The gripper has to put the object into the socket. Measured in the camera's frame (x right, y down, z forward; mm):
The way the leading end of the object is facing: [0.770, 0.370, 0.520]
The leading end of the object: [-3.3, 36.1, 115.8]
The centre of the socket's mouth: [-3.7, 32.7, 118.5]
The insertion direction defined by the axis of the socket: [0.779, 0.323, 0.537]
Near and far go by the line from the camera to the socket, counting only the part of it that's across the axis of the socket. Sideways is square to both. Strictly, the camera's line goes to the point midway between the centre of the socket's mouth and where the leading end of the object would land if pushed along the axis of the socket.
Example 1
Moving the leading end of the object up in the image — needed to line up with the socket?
Yes

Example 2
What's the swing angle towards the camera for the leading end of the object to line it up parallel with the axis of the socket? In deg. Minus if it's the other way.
0

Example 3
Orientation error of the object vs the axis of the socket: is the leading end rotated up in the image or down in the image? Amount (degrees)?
Down, 3 degrees

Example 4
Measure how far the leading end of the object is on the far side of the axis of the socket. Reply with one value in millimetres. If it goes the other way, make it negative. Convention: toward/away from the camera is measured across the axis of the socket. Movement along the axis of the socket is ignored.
-2
